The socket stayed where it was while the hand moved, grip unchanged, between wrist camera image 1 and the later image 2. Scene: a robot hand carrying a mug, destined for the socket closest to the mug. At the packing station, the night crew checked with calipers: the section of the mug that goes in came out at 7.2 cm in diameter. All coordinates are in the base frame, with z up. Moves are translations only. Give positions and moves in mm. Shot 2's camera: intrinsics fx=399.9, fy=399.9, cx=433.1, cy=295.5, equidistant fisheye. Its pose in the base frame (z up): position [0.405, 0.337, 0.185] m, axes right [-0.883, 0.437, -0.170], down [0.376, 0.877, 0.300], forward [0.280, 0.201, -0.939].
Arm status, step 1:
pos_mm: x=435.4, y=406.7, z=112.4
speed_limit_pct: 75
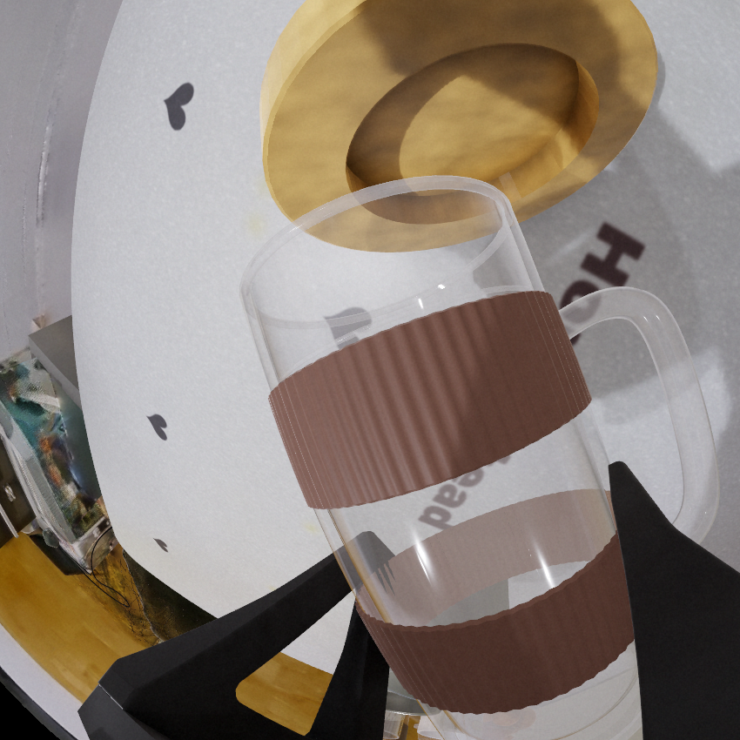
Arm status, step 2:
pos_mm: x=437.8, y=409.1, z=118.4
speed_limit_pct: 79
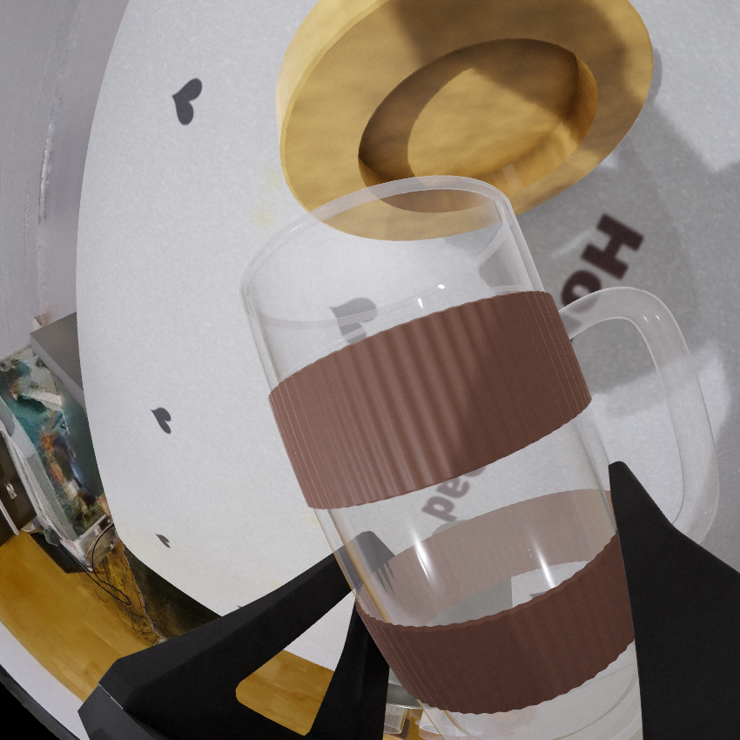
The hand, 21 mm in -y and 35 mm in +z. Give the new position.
x=437.8, y=388.1, z=153.4
